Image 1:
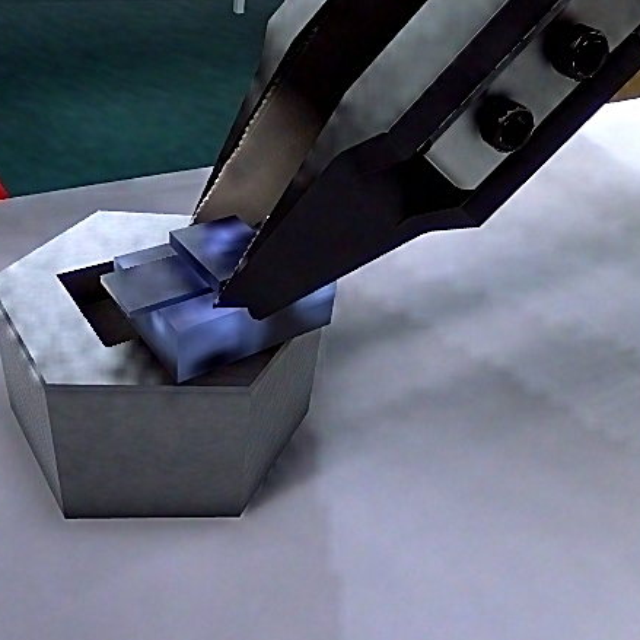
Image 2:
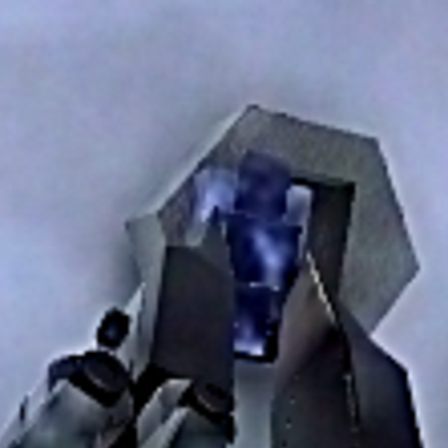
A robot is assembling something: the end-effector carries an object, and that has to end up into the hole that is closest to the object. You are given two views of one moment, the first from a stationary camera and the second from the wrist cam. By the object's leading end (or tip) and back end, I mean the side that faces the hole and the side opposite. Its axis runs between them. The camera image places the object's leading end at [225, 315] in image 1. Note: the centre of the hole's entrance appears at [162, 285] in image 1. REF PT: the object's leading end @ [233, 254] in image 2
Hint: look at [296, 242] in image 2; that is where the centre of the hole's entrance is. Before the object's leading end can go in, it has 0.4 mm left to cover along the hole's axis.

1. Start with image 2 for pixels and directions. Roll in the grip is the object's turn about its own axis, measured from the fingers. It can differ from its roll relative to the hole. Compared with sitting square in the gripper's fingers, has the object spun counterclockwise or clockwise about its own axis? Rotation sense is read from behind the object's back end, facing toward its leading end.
counterclockwise

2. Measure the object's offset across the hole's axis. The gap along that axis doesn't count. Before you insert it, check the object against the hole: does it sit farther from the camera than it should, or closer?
Closer
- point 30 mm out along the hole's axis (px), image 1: [160, 101]
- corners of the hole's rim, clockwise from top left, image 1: [55, 274], [207, 236], [267, 296], [105, 348]
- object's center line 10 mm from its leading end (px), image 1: [227, 260]
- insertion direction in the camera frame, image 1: [-0.12, 0.80, 0.59]
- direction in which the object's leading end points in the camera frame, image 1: [-0.10, 0.80, 0.59]
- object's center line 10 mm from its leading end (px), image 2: [253, 252]
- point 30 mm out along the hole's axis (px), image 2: [369, 232]
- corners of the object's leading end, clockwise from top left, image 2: [195, 173], [293, 194], [271, 334], [171, 317]
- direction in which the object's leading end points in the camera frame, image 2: [-0.32, 0.20, 0.93]
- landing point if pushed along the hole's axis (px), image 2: [233, 254]
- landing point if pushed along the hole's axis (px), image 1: [224, 317]

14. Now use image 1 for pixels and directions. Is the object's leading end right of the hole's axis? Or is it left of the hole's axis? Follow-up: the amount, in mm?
right, 9.6 mm

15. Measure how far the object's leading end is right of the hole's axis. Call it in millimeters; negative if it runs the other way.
9.6
